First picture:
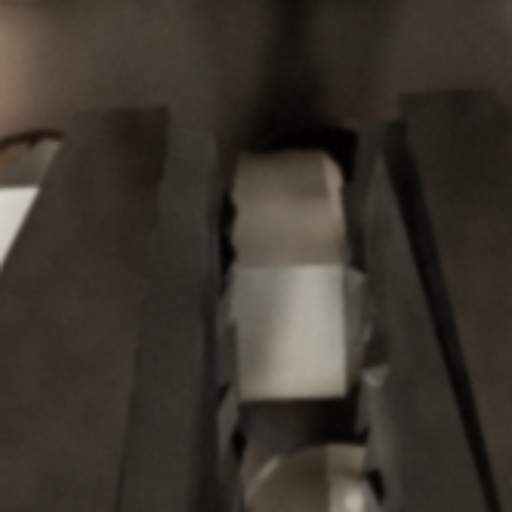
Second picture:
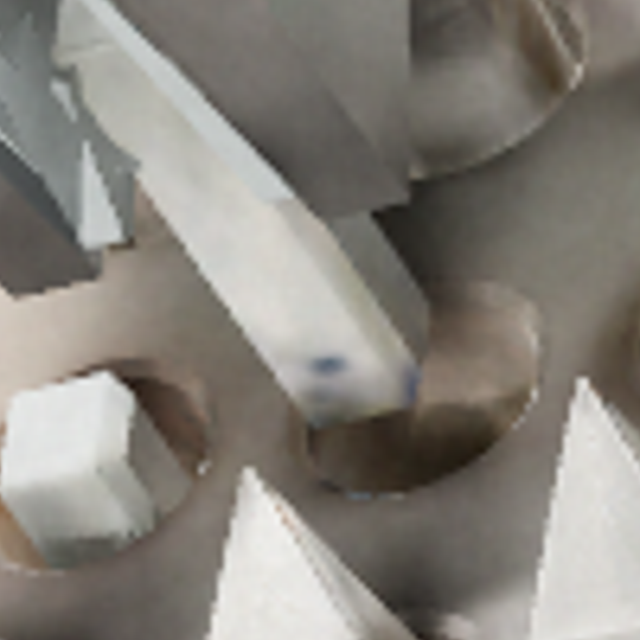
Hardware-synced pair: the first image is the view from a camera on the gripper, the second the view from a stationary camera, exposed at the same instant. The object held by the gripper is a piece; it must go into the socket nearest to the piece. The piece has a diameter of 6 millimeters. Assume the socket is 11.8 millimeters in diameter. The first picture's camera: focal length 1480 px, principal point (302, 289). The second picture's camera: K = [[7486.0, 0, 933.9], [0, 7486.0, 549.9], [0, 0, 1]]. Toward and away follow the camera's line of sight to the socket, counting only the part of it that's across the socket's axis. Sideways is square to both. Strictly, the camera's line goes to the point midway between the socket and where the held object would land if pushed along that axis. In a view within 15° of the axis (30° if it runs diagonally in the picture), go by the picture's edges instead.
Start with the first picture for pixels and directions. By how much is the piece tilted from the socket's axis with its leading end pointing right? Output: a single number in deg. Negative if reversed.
0.1

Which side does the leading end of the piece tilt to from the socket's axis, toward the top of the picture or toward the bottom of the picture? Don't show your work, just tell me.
up

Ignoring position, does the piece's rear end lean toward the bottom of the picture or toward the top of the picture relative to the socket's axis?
down

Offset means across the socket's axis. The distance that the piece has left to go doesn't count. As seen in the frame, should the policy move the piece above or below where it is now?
Below

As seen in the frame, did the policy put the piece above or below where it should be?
Above

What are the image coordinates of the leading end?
(290, 198)

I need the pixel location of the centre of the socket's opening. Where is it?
(324, 223)

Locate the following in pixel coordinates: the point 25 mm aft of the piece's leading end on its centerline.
(296, 321)

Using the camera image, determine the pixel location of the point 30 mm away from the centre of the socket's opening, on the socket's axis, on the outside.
(350, 357)

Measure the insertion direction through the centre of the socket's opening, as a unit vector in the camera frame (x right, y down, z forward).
[-0.02, -0.23, 0.97]

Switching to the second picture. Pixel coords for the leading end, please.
(378, 366)

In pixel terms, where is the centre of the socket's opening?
(416, 388)

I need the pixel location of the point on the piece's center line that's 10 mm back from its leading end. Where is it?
(285, 230)

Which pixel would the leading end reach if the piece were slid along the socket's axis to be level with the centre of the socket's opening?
(380, 371)

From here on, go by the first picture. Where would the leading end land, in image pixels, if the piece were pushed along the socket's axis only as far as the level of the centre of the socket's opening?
(290, 197)

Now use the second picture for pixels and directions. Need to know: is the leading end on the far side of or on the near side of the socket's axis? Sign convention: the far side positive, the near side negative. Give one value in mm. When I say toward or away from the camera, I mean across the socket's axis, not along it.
2
